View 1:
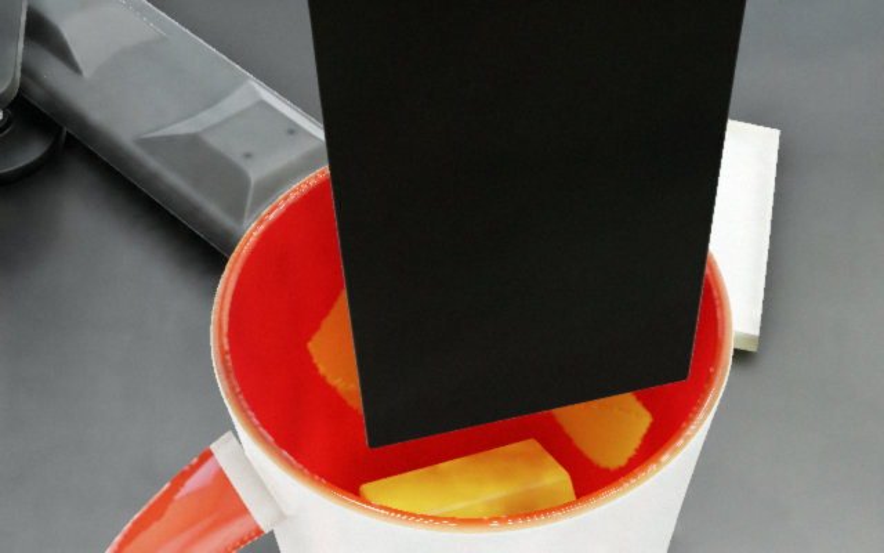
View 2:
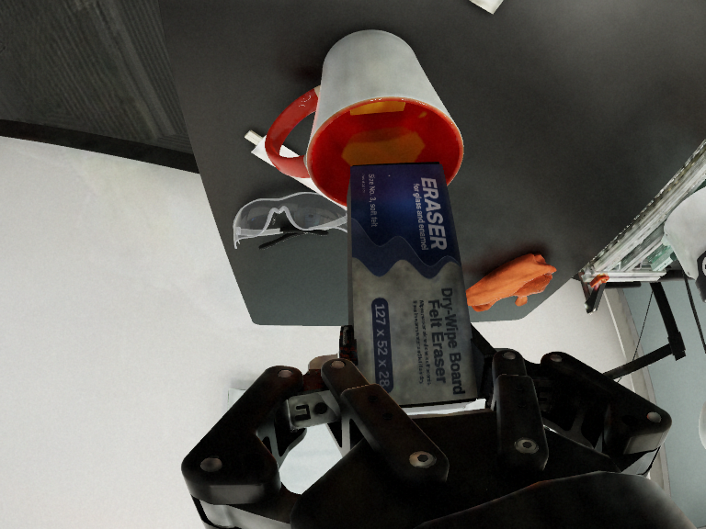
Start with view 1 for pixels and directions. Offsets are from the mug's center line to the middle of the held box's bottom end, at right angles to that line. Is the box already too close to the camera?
Yes
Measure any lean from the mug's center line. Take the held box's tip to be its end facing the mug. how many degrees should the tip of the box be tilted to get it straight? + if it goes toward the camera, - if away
+2°
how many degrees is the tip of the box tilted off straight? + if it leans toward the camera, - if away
-2°
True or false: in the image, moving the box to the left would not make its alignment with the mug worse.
True
